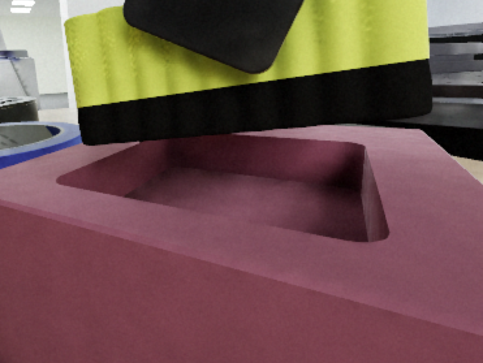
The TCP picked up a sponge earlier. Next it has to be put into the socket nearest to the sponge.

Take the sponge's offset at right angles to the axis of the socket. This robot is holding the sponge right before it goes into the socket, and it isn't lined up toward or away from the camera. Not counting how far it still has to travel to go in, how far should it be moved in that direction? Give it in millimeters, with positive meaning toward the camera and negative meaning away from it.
-2 mm

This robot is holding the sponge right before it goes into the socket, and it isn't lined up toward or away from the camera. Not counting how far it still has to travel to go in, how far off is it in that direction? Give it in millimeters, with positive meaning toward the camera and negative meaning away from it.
+2 mm

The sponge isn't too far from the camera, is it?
No, it isn't.

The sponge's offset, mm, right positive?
3 mm

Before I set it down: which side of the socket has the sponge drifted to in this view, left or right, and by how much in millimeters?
Right, 3 millimeters

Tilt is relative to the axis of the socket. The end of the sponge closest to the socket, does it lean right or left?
It leans right.

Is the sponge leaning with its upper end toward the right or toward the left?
Its upper end is leaning toward the left.

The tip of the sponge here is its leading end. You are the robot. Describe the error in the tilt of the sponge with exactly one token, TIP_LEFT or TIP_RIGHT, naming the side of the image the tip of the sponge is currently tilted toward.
TIP_RIGHT

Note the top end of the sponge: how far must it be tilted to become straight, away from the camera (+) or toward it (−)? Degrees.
-4°

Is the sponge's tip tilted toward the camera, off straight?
Yes.

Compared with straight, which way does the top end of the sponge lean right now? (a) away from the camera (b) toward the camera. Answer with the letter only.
a
